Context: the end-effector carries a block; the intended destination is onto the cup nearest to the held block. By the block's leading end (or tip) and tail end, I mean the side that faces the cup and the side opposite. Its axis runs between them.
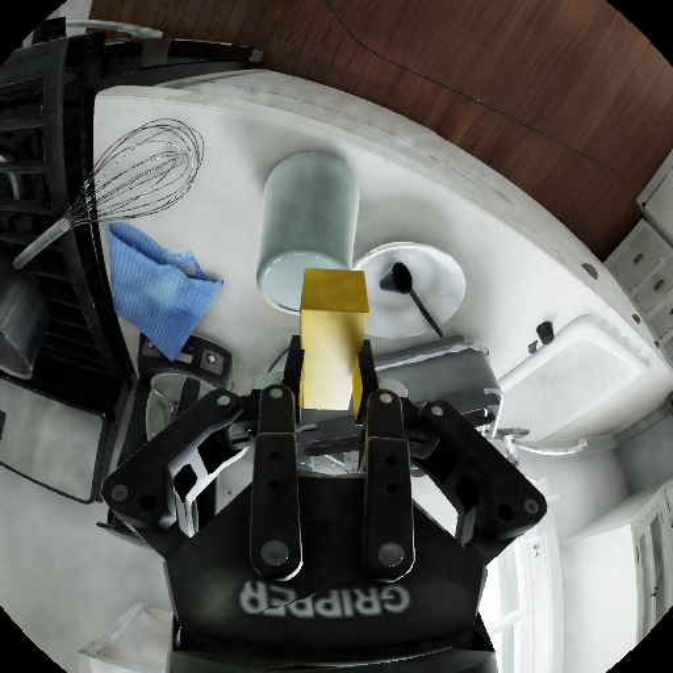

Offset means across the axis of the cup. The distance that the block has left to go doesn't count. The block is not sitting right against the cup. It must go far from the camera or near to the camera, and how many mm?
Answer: Near to the camera, by 2.9 mm.

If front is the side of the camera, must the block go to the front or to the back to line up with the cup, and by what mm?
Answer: To the front, 2.9 mm.

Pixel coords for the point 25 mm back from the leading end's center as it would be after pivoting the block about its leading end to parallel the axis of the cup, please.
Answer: (329, 369)

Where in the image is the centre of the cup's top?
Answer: (302, 284)

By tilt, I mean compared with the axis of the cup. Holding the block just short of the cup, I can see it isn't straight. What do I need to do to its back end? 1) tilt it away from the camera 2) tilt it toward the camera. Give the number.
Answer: 1

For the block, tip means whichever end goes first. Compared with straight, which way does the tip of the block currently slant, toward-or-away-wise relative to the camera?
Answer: Away from the camera

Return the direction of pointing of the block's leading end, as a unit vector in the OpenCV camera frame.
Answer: [-0.01, -0.75, 0.66]

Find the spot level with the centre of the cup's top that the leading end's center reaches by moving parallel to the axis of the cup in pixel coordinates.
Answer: (329, 289)

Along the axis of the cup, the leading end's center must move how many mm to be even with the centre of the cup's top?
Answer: 32.3 mm

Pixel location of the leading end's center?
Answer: (329, 330)
